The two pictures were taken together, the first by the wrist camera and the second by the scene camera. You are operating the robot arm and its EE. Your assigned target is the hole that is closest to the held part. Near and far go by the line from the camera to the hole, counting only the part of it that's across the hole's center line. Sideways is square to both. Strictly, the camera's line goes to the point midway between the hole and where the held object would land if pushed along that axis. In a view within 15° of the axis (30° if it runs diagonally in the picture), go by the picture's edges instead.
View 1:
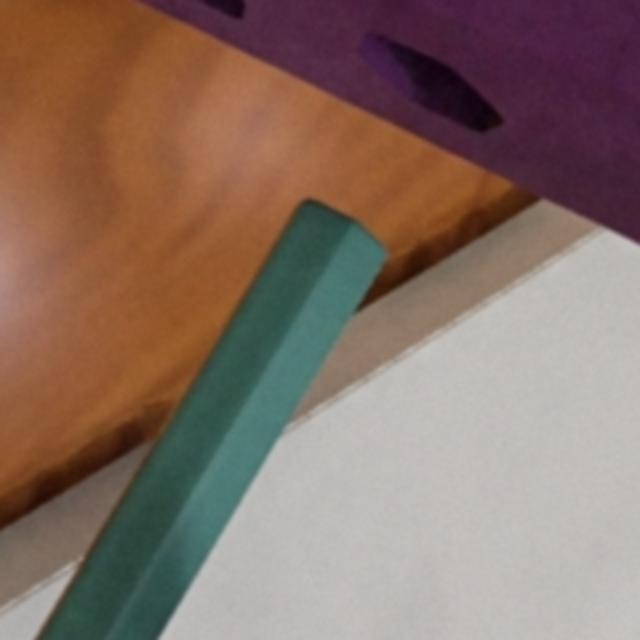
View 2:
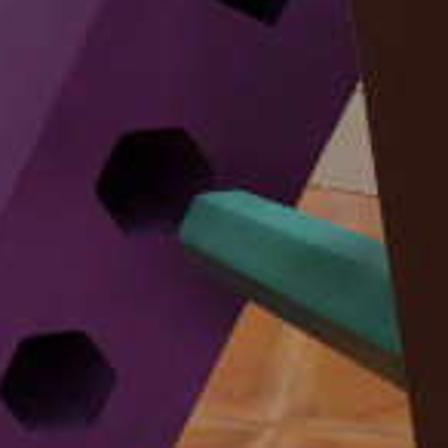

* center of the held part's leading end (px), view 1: (343, 226)
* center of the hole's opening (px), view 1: (428, 85)
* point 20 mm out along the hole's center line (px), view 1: (290, 318)
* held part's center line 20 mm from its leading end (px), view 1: (211, 445)
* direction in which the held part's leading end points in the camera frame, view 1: [0.51, -0.86, 0.03]
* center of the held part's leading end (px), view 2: (220, 231)
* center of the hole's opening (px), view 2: (155, 183)
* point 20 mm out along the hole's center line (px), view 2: (241, 231)
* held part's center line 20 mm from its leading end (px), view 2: (305, 271)
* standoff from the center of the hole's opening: 11.7 mm
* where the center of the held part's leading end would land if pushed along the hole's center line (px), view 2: (171, 203)
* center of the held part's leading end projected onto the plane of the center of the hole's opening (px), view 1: (421, 93)
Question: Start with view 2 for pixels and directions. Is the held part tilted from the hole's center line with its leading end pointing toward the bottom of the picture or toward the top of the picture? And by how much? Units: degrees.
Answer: 2° down
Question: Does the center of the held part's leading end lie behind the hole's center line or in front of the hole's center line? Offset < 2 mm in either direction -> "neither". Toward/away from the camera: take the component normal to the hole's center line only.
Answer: behind
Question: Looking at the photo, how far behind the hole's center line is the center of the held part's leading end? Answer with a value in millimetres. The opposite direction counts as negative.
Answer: 2.8
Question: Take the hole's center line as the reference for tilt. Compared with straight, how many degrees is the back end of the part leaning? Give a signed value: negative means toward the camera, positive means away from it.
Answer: -7°
